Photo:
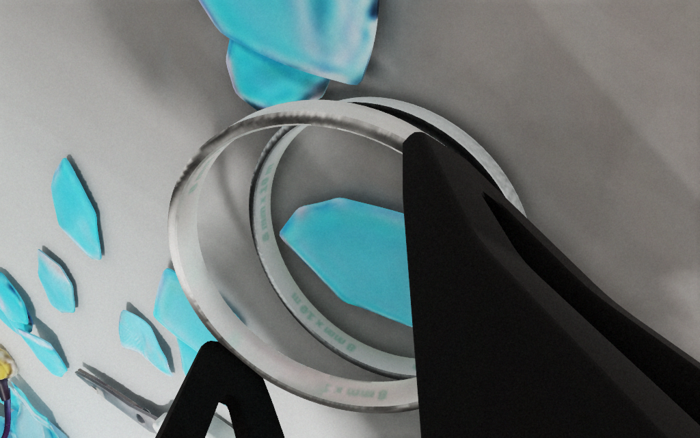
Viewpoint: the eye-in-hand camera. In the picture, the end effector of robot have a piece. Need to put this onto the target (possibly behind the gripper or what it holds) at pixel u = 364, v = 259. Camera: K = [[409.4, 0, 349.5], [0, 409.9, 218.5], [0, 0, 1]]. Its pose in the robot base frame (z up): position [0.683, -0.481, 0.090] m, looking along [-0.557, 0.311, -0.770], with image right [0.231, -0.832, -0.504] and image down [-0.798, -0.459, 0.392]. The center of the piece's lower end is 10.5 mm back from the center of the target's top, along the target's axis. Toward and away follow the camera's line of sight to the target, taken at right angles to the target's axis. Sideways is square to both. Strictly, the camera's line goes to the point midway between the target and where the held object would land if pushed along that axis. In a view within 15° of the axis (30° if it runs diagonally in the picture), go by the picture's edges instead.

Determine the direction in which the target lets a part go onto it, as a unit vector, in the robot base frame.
[0.00, 0.00, -1.00]
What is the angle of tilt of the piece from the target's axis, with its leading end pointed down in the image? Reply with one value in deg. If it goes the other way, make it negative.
-12
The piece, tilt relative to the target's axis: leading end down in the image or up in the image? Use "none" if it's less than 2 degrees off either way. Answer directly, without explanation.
up
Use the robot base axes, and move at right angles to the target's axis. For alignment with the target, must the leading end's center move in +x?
no
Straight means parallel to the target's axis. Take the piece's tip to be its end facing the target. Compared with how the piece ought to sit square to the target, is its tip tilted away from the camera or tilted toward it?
Away from the camera
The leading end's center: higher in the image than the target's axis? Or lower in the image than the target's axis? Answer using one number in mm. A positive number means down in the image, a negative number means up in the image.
-3.4
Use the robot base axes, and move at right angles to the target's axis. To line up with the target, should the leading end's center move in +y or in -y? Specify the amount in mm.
-y, 3.3 mm
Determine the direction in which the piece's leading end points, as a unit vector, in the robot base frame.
[-0.01, 0.24, -0.97]
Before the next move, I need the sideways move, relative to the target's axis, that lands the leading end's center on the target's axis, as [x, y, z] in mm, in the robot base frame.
[-1.0, -3.3, 0.0]
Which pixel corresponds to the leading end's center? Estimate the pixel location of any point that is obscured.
x=333, y=269
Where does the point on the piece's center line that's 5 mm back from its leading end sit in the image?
x=327, y=281
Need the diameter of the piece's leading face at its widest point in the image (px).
338 px
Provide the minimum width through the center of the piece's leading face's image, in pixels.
267 px
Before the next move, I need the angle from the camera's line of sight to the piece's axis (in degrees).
41 degrees
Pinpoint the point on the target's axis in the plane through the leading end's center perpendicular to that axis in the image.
x=343, y=278
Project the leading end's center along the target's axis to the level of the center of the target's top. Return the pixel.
x=354, y=250
